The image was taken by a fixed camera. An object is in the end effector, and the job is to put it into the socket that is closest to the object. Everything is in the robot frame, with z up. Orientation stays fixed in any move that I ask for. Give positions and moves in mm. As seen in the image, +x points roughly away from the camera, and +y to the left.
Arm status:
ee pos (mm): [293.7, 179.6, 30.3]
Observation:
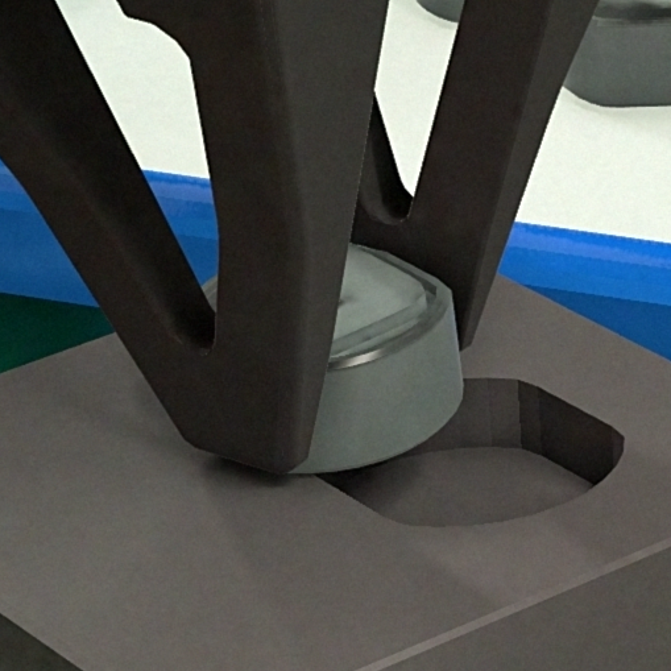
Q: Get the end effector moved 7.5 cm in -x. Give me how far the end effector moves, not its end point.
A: [-75.0, 0.0, 0.0]
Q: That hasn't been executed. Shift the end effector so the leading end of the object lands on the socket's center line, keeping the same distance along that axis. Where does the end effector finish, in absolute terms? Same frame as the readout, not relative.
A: [286.1, 165.1, 30.3]
